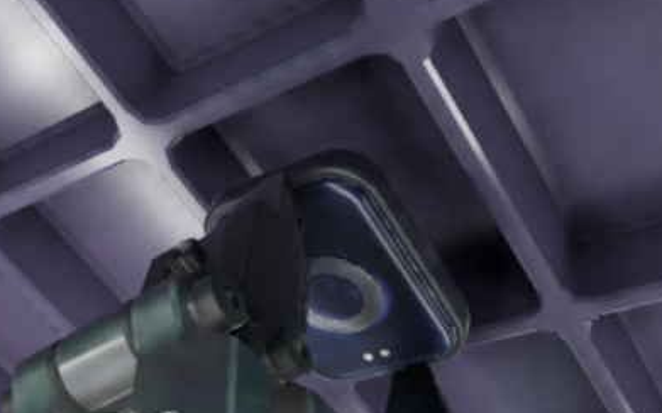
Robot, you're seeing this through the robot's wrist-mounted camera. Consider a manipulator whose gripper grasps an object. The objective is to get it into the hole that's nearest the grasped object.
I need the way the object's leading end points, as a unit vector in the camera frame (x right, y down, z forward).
[0.20, -0.64, 0.74]
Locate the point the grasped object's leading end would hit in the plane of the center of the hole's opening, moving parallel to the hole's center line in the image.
[352, 239]
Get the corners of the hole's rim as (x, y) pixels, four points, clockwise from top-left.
[155, 146], [390, 42], [550, 312], [330, 367]
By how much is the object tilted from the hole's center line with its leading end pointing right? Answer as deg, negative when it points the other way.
-1
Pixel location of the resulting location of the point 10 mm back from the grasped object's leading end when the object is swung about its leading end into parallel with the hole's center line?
[331, 295]
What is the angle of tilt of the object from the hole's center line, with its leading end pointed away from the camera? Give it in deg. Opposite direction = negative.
+1
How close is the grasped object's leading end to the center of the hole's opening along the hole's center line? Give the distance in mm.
7.1 mm
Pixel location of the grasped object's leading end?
[344, 262]
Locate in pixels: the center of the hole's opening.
[355, 231]
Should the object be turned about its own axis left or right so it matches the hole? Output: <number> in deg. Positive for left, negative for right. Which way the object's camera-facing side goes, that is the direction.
+1
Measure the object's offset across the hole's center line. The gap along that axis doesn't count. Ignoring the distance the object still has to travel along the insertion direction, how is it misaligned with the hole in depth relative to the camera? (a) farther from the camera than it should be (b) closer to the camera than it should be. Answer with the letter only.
a
